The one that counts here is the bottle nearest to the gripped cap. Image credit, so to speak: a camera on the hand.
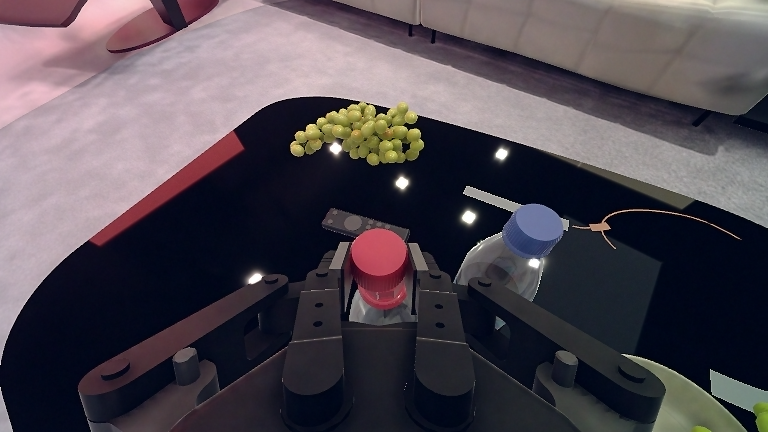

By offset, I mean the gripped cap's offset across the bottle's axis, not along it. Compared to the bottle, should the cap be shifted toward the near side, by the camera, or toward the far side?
Toward the near side, 1.0 mm.

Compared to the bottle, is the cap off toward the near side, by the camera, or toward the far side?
Toward the far side, 1.0 mm.

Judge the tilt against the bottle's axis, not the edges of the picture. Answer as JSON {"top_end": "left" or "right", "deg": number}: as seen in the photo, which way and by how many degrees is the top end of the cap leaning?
{"top_end": "right", "deg": 5}

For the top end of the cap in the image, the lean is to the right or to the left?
right

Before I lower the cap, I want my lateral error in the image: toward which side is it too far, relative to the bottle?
The left.

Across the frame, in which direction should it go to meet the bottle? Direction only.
right
